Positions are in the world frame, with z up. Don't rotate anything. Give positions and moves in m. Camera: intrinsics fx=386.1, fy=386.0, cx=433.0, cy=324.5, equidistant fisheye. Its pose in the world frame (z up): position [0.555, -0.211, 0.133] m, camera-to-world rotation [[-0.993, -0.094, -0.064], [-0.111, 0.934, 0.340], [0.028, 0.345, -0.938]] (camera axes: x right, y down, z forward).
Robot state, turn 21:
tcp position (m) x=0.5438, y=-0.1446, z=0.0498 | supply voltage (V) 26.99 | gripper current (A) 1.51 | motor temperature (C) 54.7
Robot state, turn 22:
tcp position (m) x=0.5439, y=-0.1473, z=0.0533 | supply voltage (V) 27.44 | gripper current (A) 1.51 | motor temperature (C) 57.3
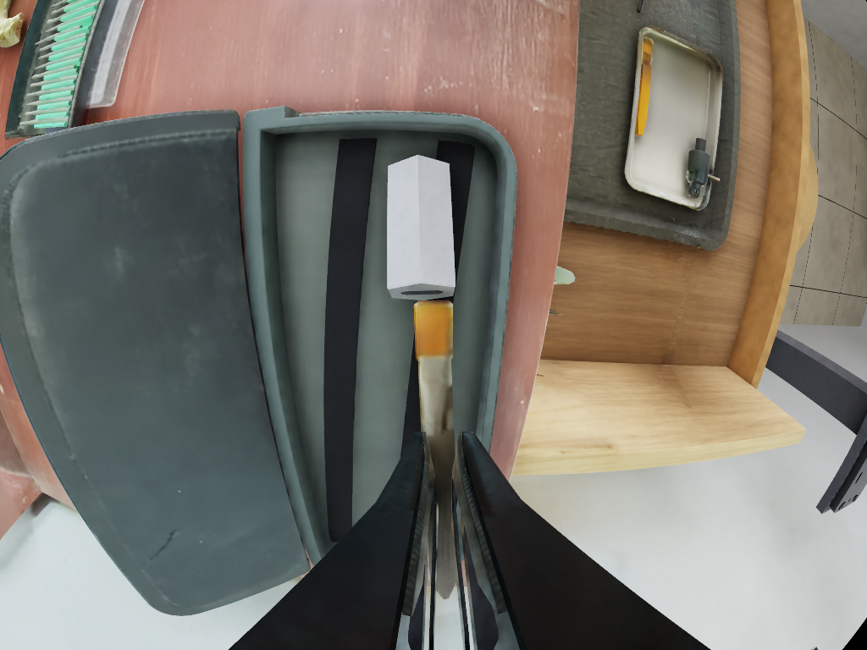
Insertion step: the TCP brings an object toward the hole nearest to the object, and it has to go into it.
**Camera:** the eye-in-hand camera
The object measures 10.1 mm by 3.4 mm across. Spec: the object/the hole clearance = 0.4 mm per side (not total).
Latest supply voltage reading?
27.44 V
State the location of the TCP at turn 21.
x=0.5438, y=-0.1446, z=0.0498
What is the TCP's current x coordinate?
0.5439 m
